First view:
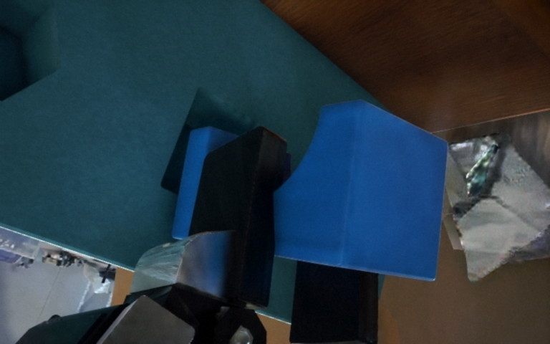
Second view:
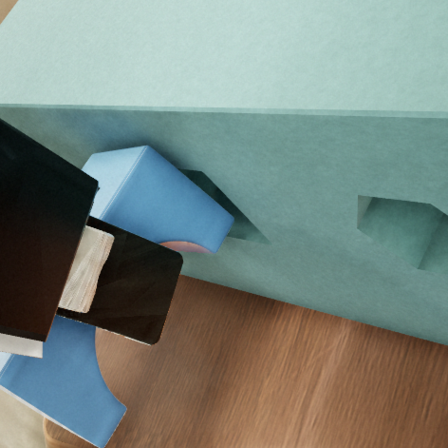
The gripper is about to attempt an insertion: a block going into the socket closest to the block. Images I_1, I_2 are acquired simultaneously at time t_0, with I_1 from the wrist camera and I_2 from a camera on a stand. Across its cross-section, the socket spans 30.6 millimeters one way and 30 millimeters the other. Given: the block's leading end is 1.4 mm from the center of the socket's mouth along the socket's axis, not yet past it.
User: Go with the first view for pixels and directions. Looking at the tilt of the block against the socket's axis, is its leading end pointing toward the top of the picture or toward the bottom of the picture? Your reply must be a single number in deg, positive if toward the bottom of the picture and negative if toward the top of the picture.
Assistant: 0

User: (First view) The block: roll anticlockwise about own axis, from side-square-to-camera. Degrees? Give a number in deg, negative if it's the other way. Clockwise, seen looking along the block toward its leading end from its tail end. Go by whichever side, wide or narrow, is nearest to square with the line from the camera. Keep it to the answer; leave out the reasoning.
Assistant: -11

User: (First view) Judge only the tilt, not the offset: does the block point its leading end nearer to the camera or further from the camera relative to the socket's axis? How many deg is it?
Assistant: 0°

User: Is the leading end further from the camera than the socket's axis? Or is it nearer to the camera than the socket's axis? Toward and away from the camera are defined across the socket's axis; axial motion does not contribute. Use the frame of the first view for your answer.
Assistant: Nearer

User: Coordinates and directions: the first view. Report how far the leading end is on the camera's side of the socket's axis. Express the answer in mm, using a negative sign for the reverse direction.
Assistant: +0.8

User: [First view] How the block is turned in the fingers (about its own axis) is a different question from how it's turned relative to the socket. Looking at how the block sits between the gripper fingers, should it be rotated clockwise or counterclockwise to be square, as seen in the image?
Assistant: Clockwise

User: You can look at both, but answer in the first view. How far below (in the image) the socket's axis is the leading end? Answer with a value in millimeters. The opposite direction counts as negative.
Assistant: +10.1

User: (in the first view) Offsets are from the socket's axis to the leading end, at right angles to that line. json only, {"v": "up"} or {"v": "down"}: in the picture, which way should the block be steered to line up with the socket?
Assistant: {"v": "up"}

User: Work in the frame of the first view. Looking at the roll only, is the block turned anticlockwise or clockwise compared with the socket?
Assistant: Anticlockwise

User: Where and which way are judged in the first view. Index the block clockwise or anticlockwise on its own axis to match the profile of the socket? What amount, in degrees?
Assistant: Clockwise, 11°

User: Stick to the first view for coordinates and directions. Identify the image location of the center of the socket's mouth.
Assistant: (222, 157)

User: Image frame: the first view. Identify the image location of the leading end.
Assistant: (224, 193)

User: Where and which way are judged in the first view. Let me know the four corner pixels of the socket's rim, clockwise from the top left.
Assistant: (199, 85), (275, 134), (244, 226), (158, 186)

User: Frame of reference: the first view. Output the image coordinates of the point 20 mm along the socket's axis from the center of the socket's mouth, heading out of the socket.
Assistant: (265, 153)

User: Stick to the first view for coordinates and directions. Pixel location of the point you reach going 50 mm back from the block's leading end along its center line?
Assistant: (359, 193)

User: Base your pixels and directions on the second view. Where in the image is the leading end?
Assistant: (162, 184)

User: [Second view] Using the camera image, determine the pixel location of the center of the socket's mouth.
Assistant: (197, 203)

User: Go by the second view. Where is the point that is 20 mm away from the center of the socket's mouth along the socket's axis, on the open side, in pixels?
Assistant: (156, 271)

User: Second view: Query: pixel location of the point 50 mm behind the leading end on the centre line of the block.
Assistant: (53, 364)

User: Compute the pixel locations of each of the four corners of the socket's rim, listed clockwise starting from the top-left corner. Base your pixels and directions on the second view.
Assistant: (122, 162), (202, 171), (274, 245), (192, 229)

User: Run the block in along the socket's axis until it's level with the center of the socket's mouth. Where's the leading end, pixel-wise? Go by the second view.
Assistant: (164, 179)

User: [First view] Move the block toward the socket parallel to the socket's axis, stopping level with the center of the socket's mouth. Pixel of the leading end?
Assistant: (221, 193)
